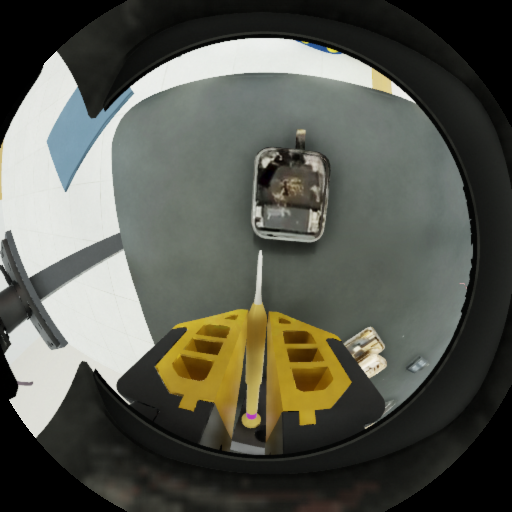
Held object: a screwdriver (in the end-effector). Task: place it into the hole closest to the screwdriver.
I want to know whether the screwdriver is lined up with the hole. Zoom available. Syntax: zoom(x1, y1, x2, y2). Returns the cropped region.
zoom(190, 360, 290, 460)
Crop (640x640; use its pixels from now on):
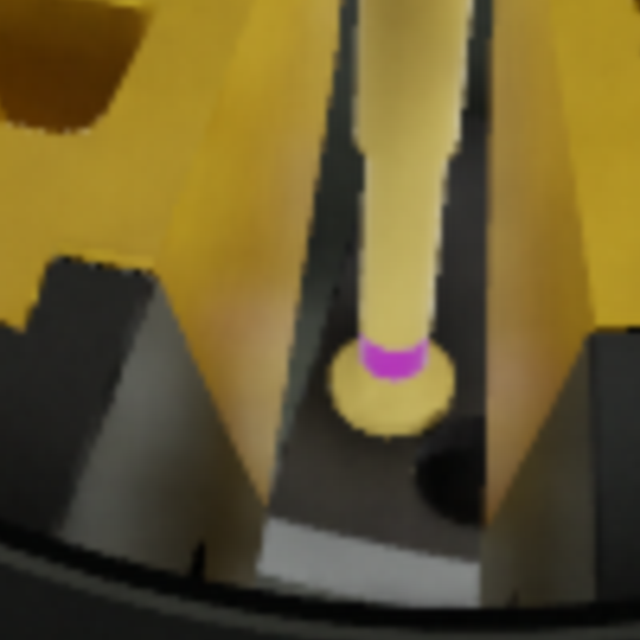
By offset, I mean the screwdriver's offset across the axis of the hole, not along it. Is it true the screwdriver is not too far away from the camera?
No
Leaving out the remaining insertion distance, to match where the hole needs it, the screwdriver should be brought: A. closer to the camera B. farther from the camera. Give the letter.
A
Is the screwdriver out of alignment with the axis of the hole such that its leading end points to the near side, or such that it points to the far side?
near side
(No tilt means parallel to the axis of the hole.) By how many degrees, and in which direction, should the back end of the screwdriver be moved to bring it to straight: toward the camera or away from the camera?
8.5°, toward the camera
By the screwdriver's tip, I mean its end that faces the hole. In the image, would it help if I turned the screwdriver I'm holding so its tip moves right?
No
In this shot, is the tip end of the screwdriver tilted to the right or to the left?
It's tilted to the right.
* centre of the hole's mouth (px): [479, 471]
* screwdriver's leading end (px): [391, 393]
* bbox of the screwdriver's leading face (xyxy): [330, 348, 451, 440]
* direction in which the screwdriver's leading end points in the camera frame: [-0.04, 0.98, 0.19]
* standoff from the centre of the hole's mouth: 4 mm
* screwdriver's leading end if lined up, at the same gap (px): [484, 463]
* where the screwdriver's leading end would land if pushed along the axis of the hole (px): [388, 402]
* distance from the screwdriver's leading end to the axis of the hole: 14 mm
